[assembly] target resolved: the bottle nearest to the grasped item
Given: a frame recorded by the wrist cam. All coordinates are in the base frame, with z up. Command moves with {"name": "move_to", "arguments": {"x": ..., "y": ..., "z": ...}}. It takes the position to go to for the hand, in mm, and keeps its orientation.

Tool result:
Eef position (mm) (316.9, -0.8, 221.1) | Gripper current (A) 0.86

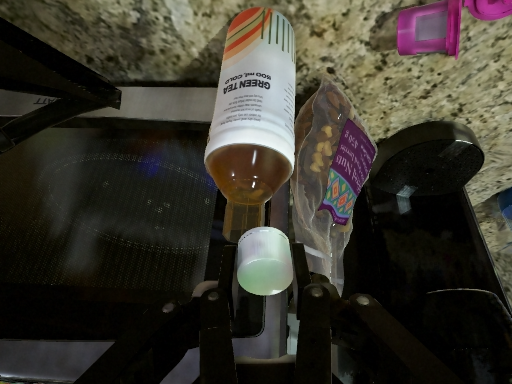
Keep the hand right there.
{"name": "move_to", "arguments": {"x": 316.9, "y": -0.8, "z": 221.1}}
